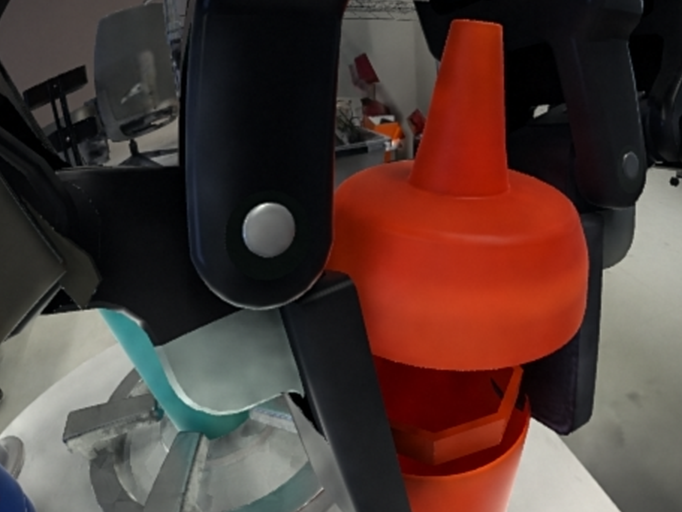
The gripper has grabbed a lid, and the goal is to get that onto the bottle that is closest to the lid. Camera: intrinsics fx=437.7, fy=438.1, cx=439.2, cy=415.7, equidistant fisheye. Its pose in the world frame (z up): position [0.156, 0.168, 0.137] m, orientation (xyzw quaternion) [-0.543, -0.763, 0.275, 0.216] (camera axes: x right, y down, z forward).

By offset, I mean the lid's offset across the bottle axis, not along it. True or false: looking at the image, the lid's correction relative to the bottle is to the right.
False
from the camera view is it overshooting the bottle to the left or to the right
to the right
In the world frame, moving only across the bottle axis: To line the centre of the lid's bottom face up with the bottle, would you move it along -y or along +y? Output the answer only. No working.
-y
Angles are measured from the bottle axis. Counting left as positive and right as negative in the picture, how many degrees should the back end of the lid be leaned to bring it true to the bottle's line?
2°
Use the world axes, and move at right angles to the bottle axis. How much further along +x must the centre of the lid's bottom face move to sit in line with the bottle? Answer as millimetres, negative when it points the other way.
-2.5
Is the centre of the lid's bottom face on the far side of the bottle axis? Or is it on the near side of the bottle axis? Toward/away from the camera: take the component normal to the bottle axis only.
Near side
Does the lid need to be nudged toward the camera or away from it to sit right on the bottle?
Away from it
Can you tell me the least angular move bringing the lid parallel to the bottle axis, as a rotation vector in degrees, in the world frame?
[2, 0, 0]
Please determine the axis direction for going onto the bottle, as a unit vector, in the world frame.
[0.00, 0.00, -1.00]
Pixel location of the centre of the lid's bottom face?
(449, 281)
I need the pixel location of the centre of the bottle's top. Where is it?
(433, 369)
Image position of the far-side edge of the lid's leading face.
(449, 225)
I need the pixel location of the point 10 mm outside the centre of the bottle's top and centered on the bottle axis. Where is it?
(434, 319)
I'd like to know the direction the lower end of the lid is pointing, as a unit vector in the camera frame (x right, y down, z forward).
[-0.06, 0.65, 0.76]
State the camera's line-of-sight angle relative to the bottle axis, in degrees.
47°
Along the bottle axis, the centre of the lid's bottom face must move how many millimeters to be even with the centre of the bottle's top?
18.5 mm
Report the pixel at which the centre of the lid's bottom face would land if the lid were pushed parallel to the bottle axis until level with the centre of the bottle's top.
(443, 382)
